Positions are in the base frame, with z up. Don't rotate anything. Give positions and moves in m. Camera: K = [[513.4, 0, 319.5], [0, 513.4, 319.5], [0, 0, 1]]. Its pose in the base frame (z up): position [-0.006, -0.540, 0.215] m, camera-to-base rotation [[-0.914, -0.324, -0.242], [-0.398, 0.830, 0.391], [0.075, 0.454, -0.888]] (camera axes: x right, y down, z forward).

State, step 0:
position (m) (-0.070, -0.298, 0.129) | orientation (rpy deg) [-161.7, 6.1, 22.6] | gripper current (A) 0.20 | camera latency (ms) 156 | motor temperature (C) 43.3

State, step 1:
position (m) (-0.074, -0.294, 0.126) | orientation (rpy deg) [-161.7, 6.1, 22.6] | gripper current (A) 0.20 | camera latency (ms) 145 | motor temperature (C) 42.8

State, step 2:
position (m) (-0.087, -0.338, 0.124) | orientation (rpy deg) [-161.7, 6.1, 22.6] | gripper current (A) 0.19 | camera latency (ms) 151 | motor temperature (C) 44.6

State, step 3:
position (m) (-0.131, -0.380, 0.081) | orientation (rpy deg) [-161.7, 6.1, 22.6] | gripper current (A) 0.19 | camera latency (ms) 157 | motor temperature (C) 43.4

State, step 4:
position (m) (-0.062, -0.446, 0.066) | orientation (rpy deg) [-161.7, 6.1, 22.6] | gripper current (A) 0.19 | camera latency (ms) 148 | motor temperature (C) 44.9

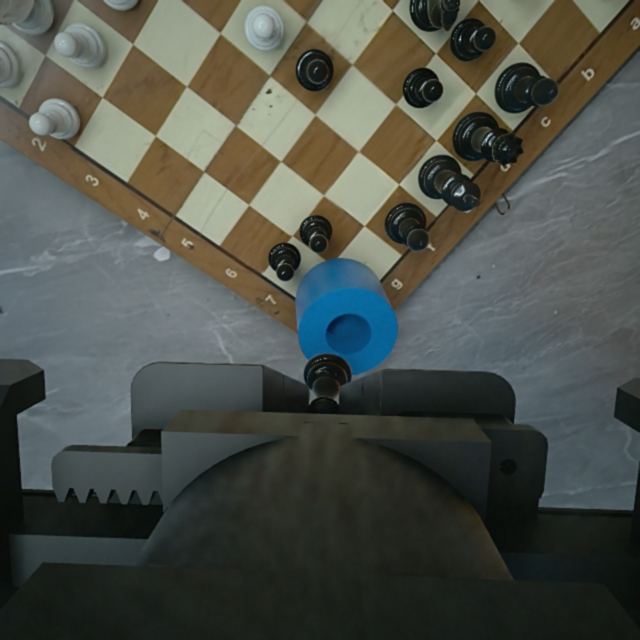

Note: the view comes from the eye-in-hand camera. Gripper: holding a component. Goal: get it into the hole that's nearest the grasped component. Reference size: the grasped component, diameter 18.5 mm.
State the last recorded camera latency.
148 ms
